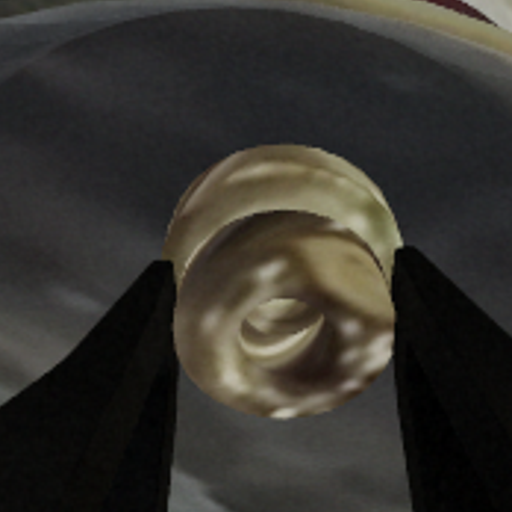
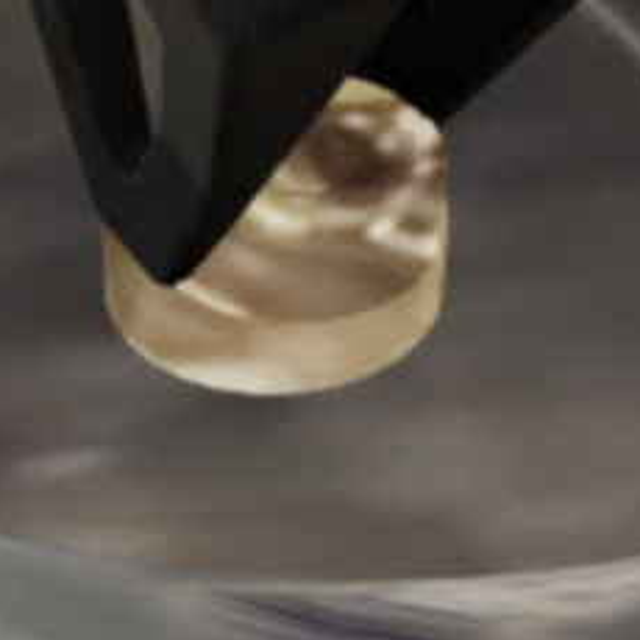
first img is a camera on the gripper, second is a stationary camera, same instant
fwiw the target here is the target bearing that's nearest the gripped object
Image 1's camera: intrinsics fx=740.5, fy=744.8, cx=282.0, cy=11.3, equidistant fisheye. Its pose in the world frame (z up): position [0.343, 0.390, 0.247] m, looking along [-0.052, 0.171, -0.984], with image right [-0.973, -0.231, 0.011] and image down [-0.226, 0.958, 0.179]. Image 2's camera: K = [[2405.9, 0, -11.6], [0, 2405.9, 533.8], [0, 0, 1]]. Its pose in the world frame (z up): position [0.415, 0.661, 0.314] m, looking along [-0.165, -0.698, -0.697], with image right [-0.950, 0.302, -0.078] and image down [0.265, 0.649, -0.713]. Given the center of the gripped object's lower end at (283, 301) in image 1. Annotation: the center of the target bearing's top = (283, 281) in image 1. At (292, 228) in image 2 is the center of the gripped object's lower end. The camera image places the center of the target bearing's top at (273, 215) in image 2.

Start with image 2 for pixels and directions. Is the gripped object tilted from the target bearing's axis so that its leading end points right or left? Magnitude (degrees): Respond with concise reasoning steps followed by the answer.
Leading end at (292, 228)
10 mm back along its center line: (294, 157)
If it were straight, that would be at (293, 157)
The difference has a component of 1.3 px right
At about 8.96 px/mm, that's 1.3 / 8.96 = 0.1 mm
Its tail end leans asin(0.1 / 10) = 1° that way, so its leading end points left
So: 1° left
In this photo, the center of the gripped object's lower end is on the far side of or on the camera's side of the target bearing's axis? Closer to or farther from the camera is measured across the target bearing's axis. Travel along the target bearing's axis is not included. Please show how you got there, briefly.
Image 2: leading end at (292, 228), target bearing at (273, 215)
Image 1: leading end at (283, 301), target bearing at (283, 281)
Let g be the gap along the axis, d the offset away from image 2's camera, and s the offset to the right in image 2
s ≈ 2.2 mm
In image 2 it looks -1.4 mm out along the axis: 0.8 g + 0.6 d = -1.4
In image 1 it looks 3.4 mm out along the axis: 0.52 g - 0.68 d + 0.52 s = 3.4
Solving: g = 0.5 mm, d = -3.0 mm
So: Camera's side
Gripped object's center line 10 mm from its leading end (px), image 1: (284, 337)
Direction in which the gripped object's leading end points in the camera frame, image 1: [-0.02, -0.19, 0.98]
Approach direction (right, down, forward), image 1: [-0.01, -0.18, 0.98]
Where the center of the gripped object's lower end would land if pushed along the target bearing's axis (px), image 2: (292, 231)
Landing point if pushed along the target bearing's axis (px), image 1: (283, 300)
